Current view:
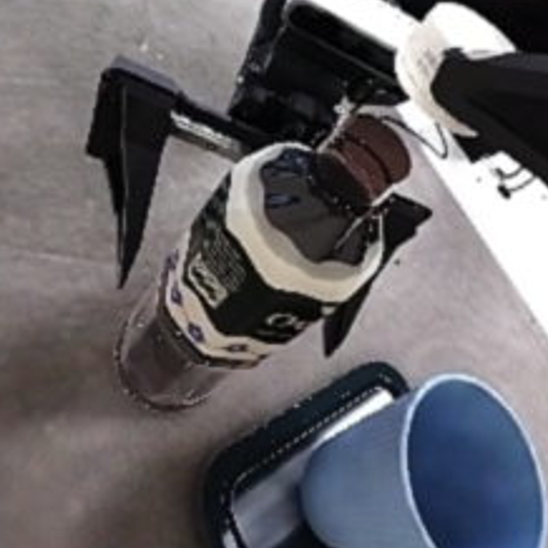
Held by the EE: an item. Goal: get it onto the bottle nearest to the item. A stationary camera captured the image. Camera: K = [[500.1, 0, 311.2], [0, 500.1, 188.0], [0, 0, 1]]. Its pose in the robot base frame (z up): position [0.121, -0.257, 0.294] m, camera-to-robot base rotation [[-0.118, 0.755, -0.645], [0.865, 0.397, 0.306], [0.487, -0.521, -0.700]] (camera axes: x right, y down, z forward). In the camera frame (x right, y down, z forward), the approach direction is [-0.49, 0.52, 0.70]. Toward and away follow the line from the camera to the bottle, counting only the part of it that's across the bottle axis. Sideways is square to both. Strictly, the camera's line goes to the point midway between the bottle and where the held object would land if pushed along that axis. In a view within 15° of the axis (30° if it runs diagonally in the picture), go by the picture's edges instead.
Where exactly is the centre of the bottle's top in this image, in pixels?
x=377, y=146
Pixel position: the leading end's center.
x=442, y=89
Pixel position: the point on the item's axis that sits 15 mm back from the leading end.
x=485, y=46
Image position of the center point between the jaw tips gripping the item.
x=436, y=42
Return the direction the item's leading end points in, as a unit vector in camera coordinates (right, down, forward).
[-0.48, 0.54, 0.69]
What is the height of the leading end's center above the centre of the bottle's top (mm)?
25 mm
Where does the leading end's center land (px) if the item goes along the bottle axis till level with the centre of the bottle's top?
x=384, y=147
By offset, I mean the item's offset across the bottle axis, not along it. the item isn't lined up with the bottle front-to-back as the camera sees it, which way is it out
back, away from the camera
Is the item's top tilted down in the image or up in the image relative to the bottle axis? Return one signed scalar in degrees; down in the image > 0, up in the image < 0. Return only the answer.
-0.8
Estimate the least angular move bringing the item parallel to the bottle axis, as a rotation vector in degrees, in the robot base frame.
[0, 1, 0]
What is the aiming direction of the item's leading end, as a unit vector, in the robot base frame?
[0.02, 0.01, -1.00]
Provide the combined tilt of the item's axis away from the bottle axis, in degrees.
1.0°
